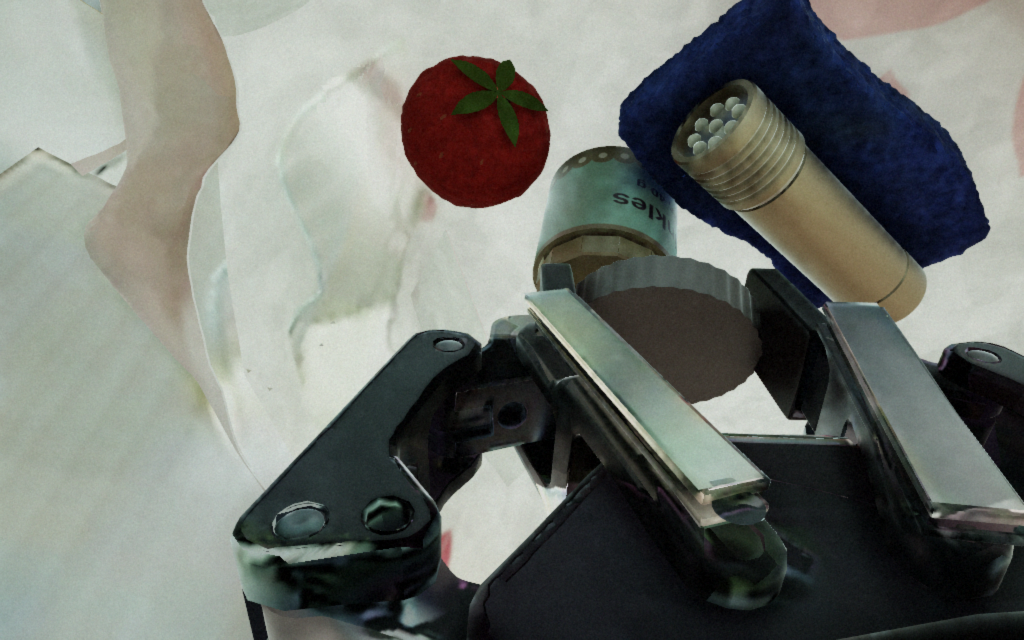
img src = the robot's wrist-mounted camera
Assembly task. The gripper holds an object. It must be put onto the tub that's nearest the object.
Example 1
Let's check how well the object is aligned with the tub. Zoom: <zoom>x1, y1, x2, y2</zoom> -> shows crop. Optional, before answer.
<zoom>470, 60, 940, 530</zoom>
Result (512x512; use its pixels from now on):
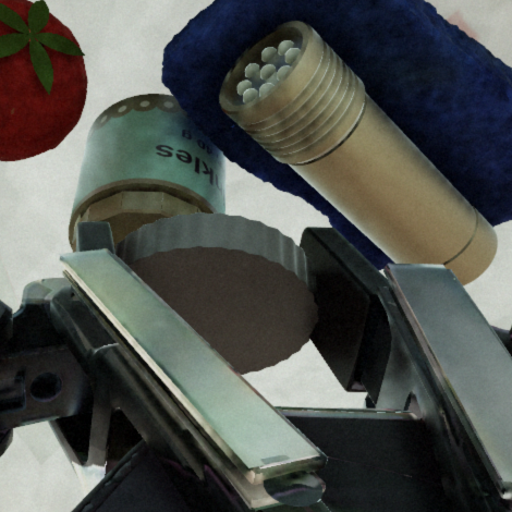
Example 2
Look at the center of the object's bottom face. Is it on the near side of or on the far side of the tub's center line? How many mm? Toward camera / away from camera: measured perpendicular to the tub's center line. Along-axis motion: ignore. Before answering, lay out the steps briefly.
Leading end at [205, 286], tub at [142, 260]
Gap along the axis ≈ 29.8 mm
Pushed straight on, it lands at [208, 197]
Its miss has a component of 66.6 px to the near side
Scale that way ≈ 2.5 px/mm
Offset = 66.6 / 2.5 = 26.6 mm
Answer: 26.6 mm to the near side
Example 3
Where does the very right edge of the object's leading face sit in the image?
[313, 293]
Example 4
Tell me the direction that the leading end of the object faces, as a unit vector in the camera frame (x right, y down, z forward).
[0.16, -0.77, 0.62]
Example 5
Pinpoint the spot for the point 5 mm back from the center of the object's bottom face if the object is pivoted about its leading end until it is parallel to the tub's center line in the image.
[204, 302]
